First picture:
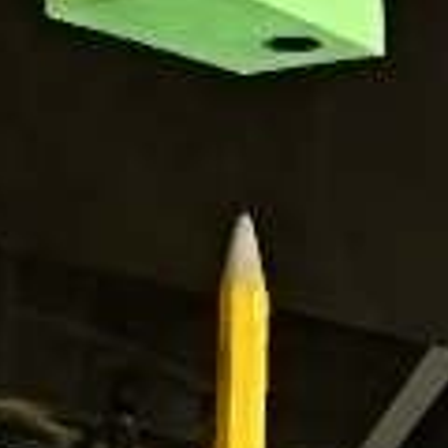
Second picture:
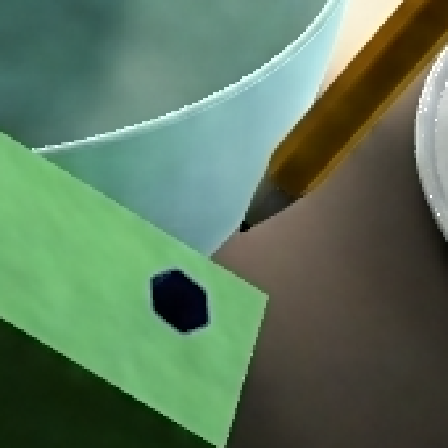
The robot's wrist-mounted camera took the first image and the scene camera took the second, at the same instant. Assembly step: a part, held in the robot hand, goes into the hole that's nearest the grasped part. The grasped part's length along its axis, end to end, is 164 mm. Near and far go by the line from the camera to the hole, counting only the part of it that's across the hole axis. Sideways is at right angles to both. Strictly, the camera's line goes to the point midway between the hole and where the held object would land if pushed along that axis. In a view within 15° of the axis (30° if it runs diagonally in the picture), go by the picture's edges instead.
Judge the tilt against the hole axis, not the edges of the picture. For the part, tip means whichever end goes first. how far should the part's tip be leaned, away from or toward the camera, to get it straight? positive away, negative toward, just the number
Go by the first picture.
-5°

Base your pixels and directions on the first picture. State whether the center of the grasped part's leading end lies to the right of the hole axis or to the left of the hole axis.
left

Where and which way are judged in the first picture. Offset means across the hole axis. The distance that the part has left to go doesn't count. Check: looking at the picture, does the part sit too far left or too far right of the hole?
Too far left

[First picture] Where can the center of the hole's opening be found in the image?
(291, 44)

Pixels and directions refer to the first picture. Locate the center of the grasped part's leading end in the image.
(243, 200)

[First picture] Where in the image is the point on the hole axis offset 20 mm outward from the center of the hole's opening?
(294, 164)

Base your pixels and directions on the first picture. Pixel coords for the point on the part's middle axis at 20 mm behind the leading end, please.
(242, 324)

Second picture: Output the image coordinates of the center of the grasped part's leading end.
(240, 231)

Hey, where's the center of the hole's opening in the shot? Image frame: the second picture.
(179, 301)

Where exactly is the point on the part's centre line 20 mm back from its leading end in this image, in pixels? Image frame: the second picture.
(314, 147)

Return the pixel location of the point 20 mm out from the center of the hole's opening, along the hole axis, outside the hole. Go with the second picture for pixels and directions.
(256, 235)

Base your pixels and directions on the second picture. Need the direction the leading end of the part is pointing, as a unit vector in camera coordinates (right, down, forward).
[-0.43, 0.59, 0.69]

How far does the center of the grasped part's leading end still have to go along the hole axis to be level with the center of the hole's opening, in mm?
26.1 mm

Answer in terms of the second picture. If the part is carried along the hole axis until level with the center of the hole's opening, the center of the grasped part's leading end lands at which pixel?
(140, 319)

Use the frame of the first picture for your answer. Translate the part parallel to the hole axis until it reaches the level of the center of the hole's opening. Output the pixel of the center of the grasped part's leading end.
(241, 43)

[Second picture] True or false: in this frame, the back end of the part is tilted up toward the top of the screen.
True

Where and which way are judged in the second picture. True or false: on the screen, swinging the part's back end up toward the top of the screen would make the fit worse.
True

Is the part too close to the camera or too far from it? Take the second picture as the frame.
Too close

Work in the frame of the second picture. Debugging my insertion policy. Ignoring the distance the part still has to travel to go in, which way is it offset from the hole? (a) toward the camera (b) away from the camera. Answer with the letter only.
a
